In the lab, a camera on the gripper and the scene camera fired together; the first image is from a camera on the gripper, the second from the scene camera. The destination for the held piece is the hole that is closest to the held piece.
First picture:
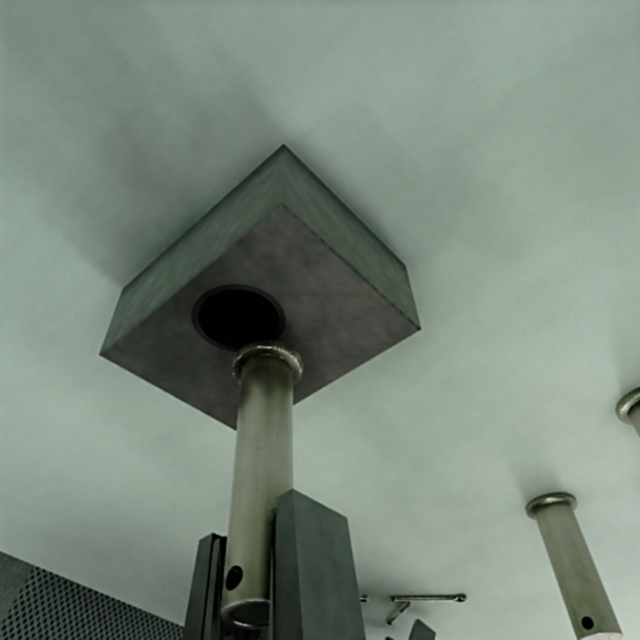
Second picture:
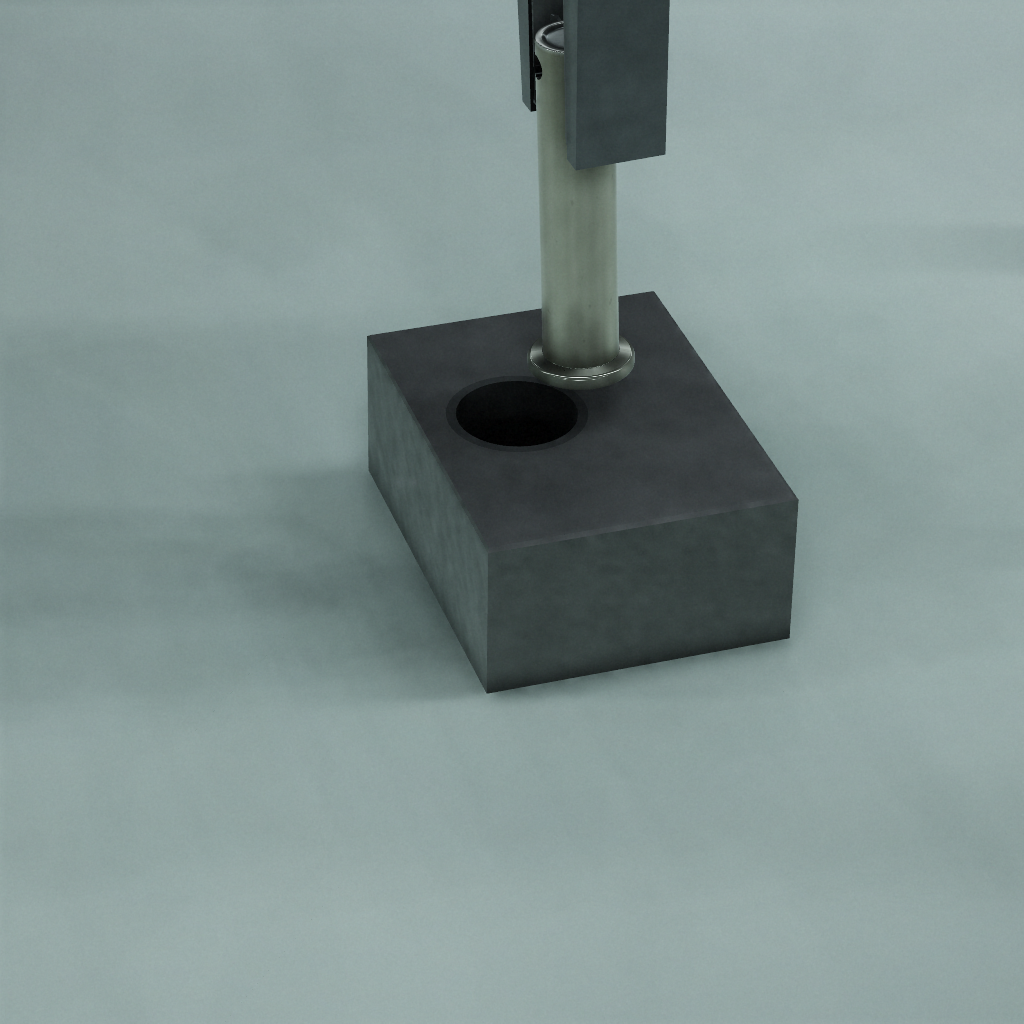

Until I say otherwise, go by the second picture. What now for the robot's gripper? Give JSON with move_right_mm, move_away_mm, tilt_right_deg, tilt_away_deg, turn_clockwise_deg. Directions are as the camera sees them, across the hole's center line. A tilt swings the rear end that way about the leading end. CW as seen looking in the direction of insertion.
{"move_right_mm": -11.1, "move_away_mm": -3.4, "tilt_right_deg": 2, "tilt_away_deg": -2, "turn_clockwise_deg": 0}
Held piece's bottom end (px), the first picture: [267, 364]
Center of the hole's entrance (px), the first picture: [238, 320]
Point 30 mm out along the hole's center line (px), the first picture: [229, 410]
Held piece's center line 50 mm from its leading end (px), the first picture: [260, 544]
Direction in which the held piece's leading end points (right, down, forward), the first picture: [-0.05, -0.65, 0.76]
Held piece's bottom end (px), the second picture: [581, 364]
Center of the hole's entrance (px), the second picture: [517, 413]
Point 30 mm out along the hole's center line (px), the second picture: [519, 265]
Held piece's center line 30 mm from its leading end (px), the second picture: [577, 213]
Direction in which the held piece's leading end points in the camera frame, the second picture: [0.03, 0.85, 0.53]
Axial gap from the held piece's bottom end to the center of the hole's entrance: 8 mm
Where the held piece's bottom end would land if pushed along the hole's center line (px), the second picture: [580, 404]
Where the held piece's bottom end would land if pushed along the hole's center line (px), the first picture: [268, 342]
